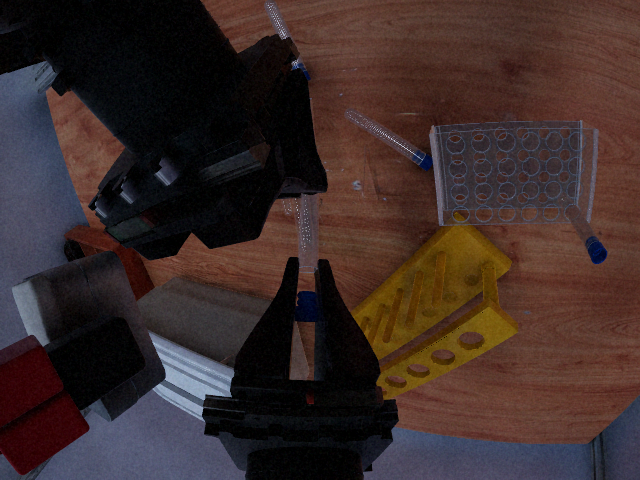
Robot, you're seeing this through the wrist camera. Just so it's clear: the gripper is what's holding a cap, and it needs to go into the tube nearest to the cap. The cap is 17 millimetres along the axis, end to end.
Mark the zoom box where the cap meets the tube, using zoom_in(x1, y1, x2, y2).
zoom_in(250, 240, 350, 340)
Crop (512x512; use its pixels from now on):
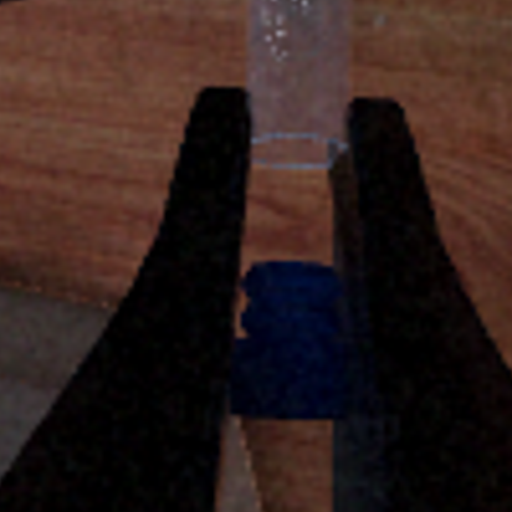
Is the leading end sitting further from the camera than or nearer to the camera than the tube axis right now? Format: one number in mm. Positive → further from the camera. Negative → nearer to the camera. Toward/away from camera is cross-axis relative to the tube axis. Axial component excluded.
1.6
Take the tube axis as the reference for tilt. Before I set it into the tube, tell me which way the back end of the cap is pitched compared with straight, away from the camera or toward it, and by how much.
Away from the camera by 6°
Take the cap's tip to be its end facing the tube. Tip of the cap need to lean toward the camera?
No
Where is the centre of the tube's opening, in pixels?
(296, 153)
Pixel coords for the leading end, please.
(292, 266)
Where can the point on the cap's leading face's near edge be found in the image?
(292, 260)
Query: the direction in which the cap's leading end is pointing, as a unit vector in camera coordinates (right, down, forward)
[0.02, -0.96, 0.29]
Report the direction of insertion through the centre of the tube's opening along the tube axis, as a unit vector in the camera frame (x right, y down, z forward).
[0.01, -0.92, 0.39]
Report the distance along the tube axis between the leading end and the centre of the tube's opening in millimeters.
12.7 mm
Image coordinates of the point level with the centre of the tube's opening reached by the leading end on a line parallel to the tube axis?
(294, 157)
